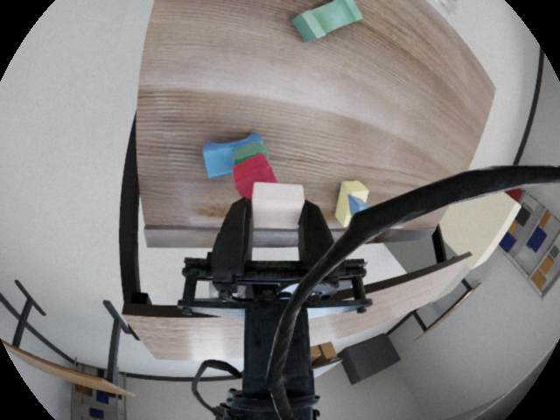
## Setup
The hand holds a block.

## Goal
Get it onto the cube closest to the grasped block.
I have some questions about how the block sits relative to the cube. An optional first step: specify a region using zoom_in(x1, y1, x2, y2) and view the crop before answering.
zoom_in(210, 130, 340, 260)
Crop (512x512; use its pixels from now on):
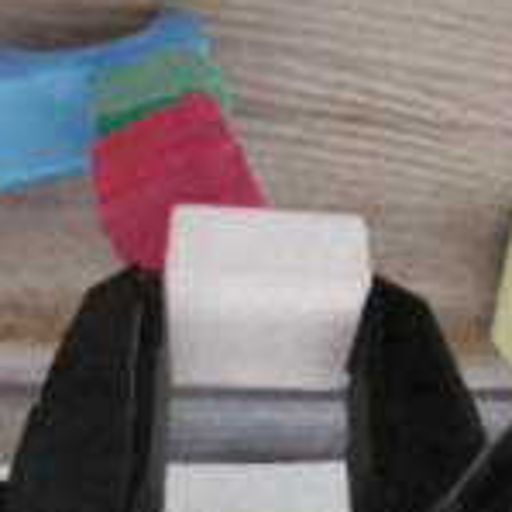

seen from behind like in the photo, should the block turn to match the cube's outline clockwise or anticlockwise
anticlockwise

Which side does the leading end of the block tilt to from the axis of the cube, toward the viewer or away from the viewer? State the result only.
Toward

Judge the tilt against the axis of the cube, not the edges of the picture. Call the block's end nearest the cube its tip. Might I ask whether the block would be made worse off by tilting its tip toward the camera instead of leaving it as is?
Yes

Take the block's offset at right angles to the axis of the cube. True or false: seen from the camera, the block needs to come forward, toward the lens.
False

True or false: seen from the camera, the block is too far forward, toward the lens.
True

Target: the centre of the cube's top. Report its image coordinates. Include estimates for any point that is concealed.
[194, 237]

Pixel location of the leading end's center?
[261, 266]

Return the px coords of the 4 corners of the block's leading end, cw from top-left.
[171, 200], [364, 212], [338, 322], [172, 313]

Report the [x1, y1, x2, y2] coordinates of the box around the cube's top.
[89, 138, 290, 326]

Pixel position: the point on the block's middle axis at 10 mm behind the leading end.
[261, 313]

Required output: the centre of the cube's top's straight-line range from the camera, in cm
16.0 cm

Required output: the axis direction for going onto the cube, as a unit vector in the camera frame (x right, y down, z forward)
[-0.26, -0.56, 0.78]

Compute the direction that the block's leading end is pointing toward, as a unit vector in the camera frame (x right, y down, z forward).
[0.00, -0.80, 0.60]

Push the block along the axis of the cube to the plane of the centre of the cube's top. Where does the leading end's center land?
[235, 210]
